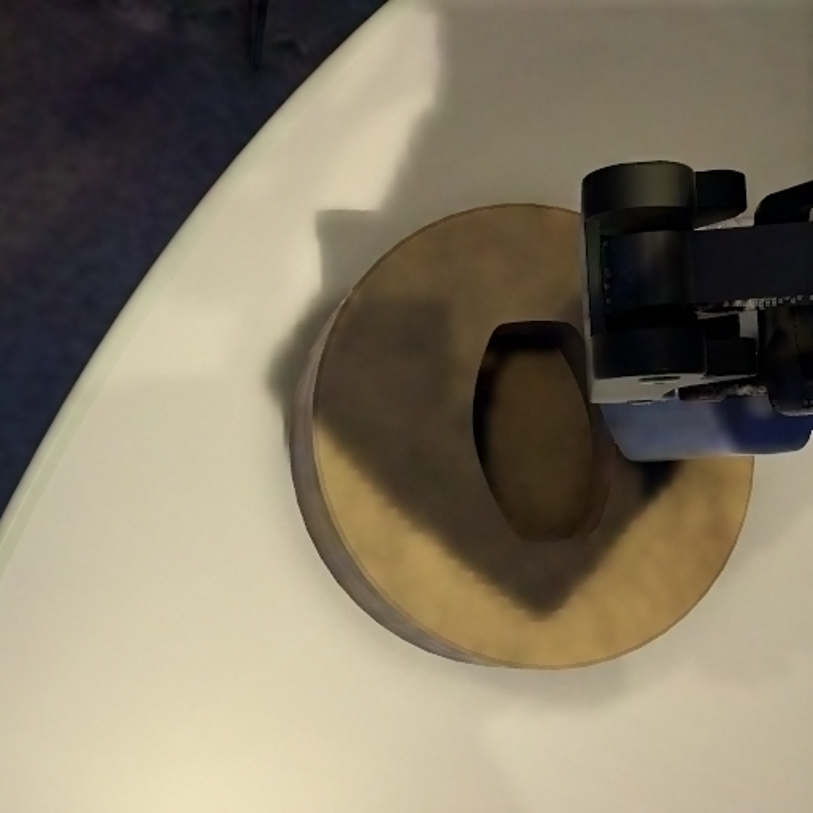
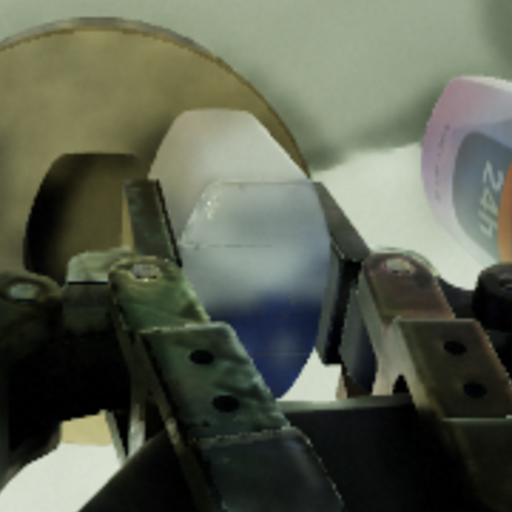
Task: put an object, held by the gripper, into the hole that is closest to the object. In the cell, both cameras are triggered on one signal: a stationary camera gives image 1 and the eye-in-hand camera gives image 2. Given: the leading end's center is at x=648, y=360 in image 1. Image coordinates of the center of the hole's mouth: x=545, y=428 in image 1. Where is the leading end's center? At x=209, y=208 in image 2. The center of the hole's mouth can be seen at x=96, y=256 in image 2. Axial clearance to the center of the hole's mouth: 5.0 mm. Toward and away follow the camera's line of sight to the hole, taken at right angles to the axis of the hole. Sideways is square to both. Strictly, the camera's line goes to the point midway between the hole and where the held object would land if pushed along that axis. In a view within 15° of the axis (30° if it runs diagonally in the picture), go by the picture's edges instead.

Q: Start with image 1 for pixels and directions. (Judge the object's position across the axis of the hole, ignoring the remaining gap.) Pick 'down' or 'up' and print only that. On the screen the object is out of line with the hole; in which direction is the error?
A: up
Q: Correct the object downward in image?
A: Yes
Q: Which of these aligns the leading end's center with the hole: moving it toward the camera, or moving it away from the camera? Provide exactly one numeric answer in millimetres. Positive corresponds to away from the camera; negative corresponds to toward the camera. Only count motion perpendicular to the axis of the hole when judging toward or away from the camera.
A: -27.6
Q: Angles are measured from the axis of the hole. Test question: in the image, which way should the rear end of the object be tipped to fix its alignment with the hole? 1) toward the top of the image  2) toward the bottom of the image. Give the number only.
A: 1
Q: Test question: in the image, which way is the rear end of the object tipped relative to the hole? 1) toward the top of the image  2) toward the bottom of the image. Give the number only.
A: 2
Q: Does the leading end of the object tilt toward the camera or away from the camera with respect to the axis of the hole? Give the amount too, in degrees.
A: toward, 1°
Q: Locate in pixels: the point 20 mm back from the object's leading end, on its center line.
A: x=698, y=349
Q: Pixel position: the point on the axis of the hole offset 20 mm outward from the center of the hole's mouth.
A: x=581, y=412
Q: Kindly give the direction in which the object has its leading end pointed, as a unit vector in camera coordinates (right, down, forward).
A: [-0.33, 0.08, 0.94]
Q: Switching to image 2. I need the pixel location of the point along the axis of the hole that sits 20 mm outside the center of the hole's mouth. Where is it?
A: x=95, y=290
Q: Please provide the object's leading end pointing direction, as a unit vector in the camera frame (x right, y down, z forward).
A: [-0.02, -0.35, 0.94]
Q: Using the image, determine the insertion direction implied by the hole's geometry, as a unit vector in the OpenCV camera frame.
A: [0.04, -0.25, 0.97]
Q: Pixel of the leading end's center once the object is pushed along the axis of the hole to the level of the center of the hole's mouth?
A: x=206, y=201
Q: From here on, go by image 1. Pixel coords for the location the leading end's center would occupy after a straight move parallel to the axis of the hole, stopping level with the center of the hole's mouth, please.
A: x=638, y=365
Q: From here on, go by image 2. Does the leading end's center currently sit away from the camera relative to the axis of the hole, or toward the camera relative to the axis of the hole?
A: toward
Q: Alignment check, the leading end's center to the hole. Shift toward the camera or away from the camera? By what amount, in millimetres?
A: away, 8.2 mm
